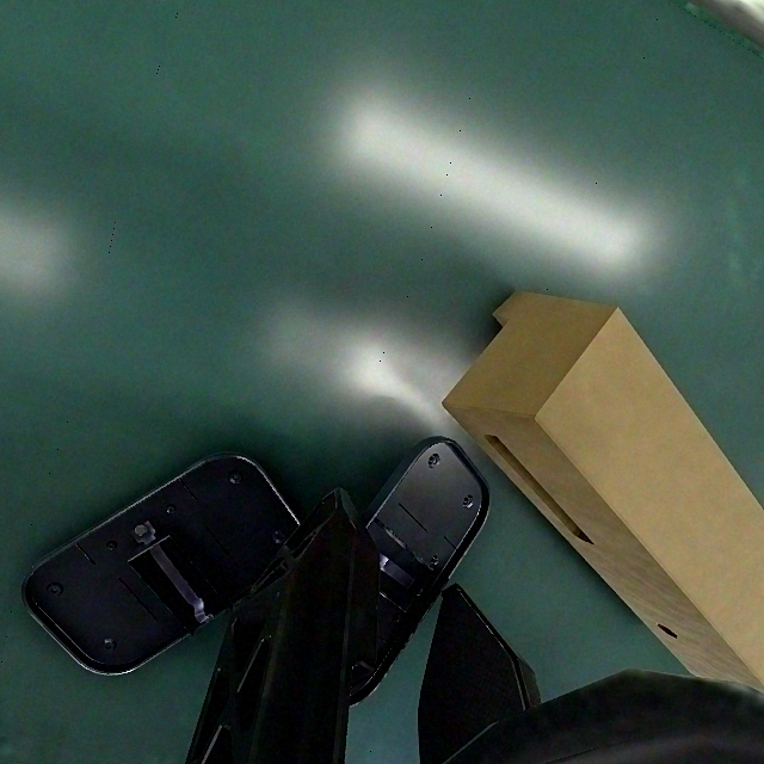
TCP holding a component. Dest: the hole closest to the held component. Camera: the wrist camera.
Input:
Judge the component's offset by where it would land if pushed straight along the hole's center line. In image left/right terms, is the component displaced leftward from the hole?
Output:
Yes

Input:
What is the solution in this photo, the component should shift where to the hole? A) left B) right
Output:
B

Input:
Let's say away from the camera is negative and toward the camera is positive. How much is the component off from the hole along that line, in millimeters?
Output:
-8.7 mm

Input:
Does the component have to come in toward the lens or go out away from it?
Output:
in

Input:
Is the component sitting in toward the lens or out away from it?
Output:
out

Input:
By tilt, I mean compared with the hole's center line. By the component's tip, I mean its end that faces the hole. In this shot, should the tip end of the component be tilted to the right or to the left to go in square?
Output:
It should be tilted to the right.
